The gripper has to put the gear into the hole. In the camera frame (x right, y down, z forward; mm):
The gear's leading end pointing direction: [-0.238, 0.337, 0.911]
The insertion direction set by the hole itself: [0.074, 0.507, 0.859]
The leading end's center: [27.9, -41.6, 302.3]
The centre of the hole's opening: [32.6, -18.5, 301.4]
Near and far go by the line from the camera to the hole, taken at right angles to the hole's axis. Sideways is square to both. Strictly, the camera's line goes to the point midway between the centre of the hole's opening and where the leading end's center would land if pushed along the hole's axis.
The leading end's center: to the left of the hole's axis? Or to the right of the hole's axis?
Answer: Left
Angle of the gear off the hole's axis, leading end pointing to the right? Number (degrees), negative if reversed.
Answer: -18.6
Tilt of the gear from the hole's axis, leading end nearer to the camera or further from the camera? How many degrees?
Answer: Further, 9.2 deg
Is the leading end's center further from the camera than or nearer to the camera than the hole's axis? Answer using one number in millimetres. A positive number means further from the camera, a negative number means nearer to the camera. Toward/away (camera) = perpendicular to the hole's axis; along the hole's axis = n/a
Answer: +20.1
